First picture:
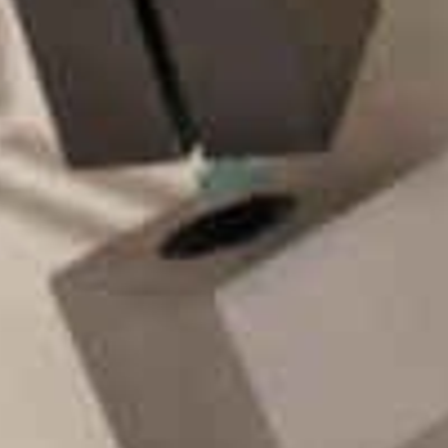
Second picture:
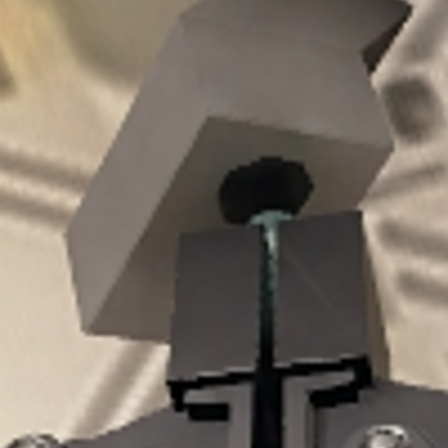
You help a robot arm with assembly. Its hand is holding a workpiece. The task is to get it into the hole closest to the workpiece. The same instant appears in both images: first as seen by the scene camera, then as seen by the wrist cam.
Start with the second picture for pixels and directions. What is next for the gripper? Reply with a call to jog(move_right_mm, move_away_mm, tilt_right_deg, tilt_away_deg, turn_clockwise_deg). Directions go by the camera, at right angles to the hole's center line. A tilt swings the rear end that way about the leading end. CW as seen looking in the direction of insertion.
jog(0.2, -3.1, 7, -4, 0)
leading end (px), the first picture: [237, 191]
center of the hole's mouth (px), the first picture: [227, 225]
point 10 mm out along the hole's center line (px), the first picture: [164, 79]
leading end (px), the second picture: [270, 223]
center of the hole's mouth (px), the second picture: [264, 193]
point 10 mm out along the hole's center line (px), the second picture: [288, 274]
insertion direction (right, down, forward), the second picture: [-0.20, -0.66, 0.73]
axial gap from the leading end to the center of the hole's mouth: 1 mm
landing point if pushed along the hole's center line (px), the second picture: [268, 215]
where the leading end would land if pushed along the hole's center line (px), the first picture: [244, 206]
